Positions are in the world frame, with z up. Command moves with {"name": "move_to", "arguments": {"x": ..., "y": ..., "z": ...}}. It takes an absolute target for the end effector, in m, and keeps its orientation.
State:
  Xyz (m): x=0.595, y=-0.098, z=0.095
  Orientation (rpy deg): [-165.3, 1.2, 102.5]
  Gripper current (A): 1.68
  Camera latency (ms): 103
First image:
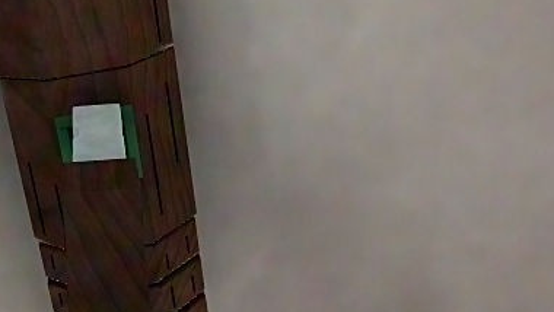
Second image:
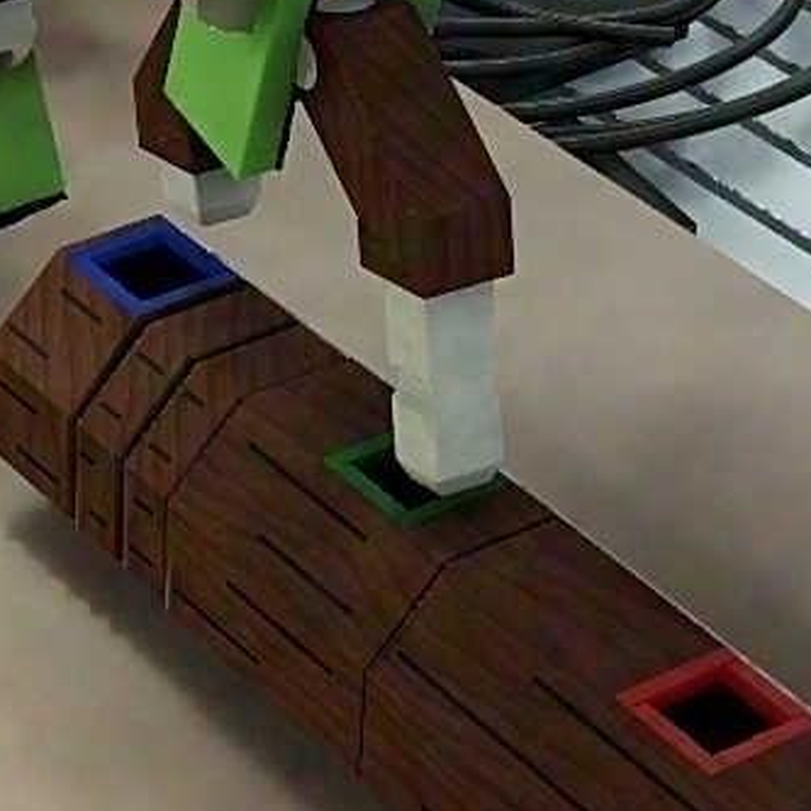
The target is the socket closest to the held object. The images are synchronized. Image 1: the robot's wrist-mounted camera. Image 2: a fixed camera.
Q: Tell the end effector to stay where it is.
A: {"name": "move_to", "arguments": {"x": 0.595, "y": -0.098, "z": 0.095}}
